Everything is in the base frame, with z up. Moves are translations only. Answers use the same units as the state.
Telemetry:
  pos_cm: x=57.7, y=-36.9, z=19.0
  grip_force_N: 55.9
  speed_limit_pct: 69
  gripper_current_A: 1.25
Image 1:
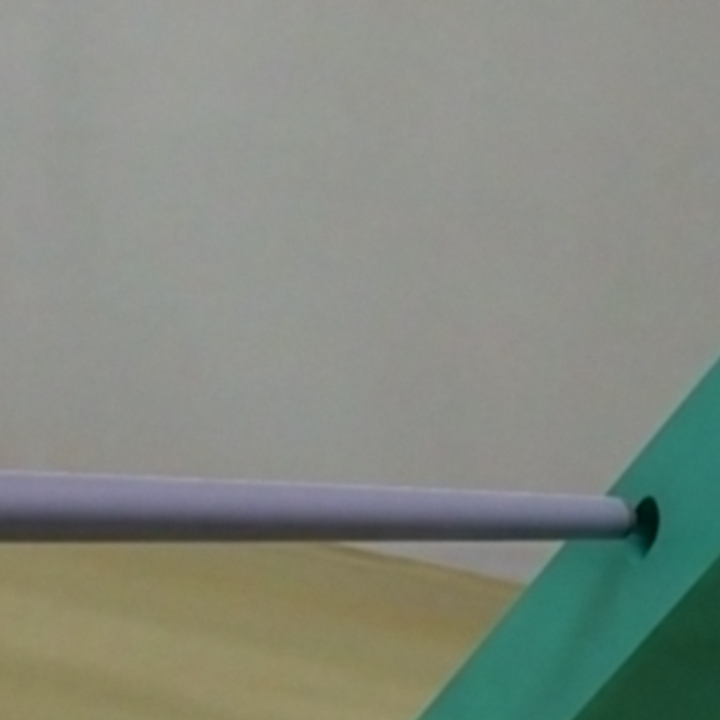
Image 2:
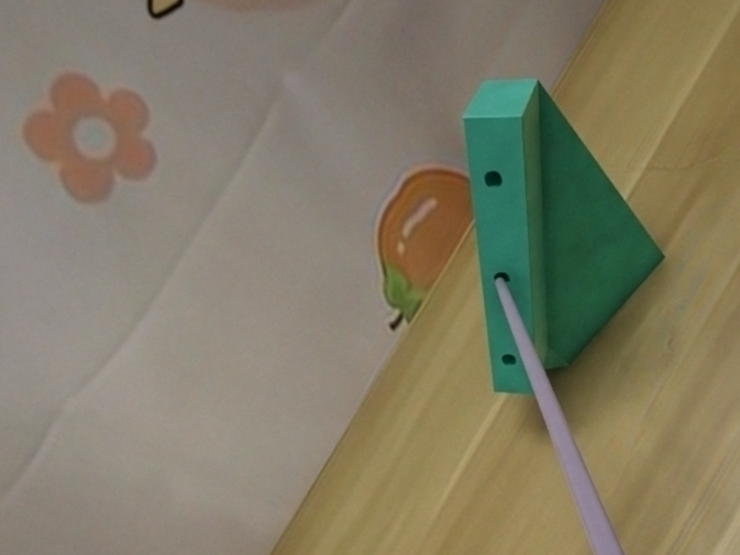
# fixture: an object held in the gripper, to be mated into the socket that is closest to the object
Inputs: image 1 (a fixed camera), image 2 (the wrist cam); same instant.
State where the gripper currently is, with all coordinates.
x=57.7, y=-36.9, z=19.0
